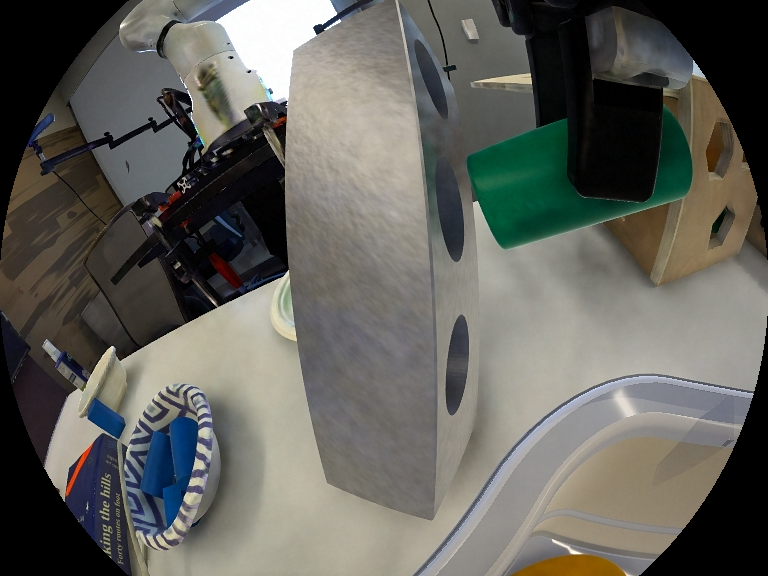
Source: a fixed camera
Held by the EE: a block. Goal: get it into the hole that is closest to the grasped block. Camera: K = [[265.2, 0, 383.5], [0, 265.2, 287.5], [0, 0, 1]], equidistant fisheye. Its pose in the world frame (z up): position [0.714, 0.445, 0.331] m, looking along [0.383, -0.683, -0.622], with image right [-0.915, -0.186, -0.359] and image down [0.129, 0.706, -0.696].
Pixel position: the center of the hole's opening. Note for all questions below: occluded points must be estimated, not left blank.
(452, 208)

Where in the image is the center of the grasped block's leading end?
(487, 202)

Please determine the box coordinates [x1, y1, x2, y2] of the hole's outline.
[435, 155, 464, 262]

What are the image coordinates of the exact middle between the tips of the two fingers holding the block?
(583, 167)

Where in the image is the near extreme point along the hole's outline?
(437, 210)

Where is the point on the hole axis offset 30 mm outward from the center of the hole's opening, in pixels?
(554, 200)

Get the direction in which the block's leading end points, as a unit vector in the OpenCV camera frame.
[-0.78, 0.24, 0.59]

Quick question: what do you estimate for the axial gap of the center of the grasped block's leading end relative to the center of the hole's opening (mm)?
10.3 mm

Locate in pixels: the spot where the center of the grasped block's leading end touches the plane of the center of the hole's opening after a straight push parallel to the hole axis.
(453, 206)

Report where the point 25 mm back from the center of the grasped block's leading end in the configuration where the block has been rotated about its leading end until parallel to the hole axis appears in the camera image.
(570, 197)

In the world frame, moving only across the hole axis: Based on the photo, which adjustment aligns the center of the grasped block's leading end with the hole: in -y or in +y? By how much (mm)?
+y, 2.2 mm

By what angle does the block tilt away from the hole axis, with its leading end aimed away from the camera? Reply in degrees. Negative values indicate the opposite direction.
+3.8

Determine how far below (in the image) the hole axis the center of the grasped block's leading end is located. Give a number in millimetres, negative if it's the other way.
-0.6

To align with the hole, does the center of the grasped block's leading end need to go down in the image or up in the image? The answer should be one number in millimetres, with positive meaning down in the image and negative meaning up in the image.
+0.6

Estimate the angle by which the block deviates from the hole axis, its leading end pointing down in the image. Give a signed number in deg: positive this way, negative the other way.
+14.5

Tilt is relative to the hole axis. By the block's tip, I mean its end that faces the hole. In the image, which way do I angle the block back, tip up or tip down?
Tip up

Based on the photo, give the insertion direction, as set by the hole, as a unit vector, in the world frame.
[0.99, -0.15, 0.00]

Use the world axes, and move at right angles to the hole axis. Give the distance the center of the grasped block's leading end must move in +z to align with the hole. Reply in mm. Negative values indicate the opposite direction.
+0.5
